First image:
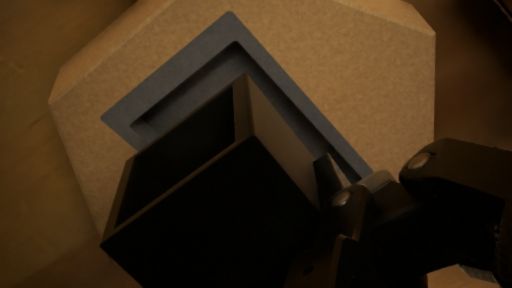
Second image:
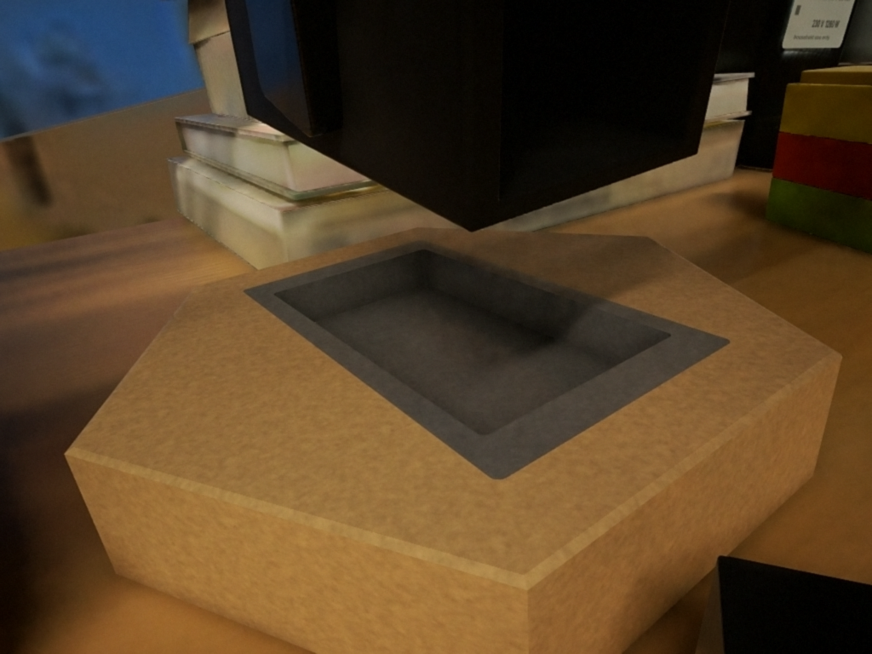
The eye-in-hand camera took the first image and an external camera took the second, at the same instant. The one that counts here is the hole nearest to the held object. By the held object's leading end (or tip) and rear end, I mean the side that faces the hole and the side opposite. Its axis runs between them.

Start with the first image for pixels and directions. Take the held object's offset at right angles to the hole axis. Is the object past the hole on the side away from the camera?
No
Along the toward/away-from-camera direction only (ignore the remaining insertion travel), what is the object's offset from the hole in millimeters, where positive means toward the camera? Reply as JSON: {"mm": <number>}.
{"mm": 8.2}
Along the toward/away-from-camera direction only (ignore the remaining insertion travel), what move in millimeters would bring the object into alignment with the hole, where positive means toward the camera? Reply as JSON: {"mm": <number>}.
{"mm": -8.2}
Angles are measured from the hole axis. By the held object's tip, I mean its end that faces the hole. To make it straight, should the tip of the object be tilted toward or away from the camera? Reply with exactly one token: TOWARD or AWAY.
TOWARD
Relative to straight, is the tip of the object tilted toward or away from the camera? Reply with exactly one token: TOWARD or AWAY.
AWAY
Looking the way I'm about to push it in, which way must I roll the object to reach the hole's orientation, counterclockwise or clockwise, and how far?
Counterclockwise, 2.7°.
